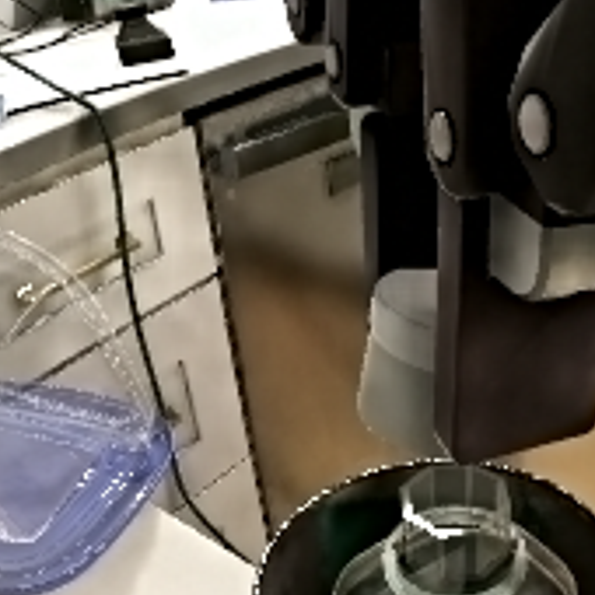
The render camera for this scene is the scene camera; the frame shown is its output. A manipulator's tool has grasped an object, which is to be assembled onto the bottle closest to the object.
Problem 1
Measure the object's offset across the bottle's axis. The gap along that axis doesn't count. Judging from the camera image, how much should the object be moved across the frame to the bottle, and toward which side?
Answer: 2.7 mm toward the right

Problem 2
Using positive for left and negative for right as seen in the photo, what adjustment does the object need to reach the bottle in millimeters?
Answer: -2.7 mm

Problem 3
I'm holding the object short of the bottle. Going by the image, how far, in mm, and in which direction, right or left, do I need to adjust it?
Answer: 2.7 mm, right

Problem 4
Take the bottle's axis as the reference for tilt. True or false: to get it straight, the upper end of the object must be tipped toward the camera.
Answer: True

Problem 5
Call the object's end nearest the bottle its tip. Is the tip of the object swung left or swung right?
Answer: It's swung left.
